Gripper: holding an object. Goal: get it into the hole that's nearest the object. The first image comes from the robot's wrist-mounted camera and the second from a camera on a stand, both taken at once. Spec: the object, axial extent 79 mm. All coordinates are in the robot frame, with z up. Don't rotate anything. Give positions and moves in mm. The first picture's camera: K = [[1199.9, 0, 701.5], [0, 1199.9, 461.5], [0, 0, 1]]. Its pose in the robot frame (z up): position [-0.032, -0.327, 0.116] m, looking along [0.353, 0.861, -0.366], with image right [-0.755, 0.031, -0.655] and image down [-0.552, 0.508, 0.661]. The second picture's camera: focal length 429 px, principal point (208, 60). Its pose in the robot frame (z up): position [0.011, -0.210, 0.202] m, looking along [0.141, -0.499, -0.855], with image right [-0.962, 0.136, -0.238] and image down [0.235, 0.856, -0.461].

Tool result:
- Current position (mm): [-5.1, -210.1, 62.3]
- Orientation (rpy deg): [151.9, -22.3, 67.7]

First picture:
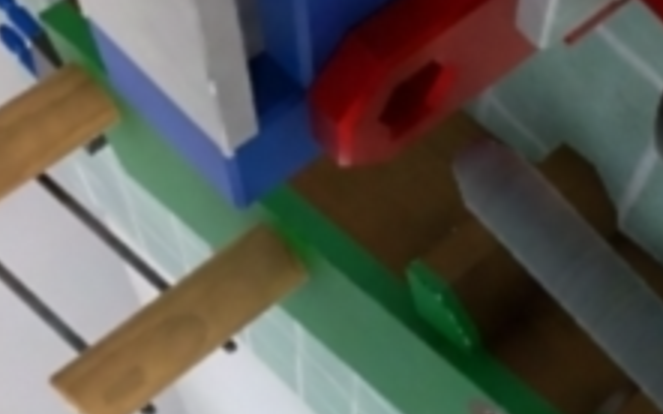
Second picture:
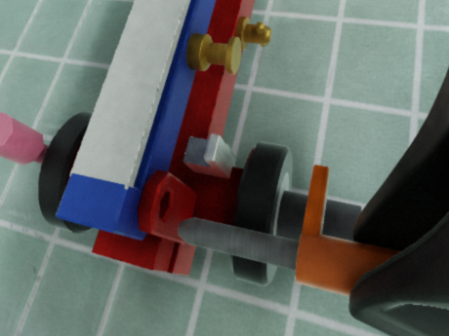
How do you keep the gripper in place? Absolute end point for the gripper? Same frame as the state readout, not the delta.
[-5.1, -210.1, 62.3]
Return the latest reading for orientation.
[151.9, -22.3, 67.7]
